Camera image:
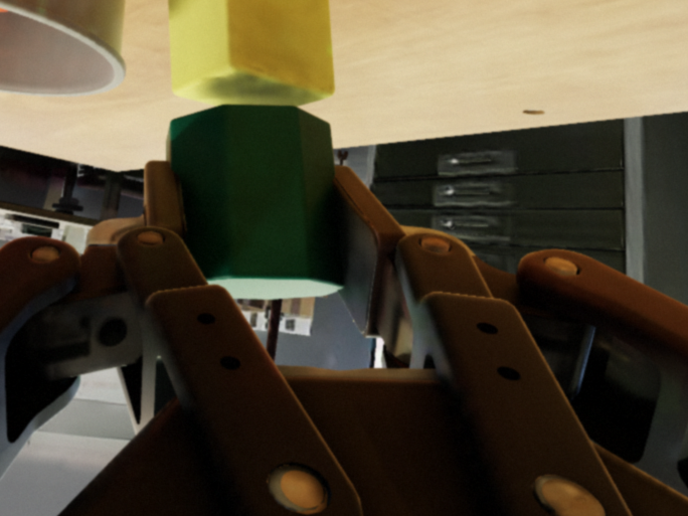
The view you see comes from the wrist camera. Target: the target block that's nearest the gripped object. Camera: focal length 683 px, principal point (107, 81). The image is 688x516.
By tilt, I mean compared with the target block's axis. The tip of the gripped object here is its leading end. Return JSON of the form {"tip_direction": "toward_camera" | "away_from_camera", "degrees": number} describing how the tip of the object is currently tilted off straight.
{"tip_direction": "away_from_camera", "degrees": 8}
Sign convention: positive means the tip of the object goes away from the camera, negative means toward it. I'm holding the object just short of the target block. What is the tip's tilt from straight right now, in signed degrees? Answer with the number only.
8
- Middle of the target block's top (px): (247, 97)
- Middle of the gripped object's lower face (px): (244, 131)
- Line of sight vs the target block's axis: 75°
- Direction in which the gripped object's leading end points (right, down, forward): [0.02, -0.92, 0.40]
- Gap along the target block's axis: 8.8 mm
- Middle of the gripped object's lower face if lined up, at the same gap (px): (243, 131)
